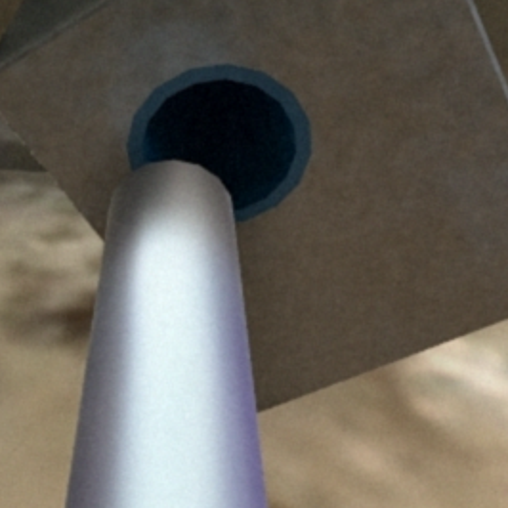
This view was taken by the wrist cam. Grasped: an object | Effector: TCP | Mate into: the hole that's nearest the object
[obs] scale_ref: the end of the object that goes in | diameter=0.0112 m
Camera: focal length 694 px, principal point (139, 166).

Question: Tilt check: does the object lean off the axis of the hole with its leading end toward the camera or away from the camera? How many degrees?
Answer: 0 deg

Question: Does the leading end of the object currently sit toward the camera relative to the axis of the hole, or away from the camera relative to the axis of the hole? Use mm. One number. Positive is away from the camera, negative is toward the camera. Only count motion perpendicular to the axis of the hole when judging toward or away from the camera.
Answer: -1.2

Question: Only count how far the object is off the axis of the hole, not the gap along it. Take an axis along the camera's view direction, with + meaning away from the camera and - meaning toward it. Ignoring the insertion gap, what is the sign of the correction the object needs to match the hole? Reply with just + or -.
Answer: +

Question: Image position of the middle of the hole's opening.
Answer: (218, 149)

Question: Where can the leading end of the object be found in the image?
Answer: (170, 213)

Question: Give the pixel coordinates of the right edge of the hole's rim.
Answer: (296, 145)

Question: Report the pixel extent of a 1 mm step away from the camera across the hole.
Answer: 8.0

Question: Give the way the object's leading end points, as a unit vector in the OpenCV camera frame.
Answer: [0.05, -0.52, 0.86]

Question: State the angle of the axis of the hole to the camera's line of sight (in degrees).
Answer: 30 deg

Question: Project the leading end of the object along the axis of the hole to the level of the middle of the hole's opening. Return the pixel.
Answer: (170, 143)

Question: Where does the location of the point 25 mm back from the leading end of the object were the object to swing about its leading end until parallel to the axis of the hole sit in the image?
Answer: (171, 449)

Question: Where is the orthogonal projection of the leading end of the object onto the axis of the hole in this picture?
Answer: (227, 220)
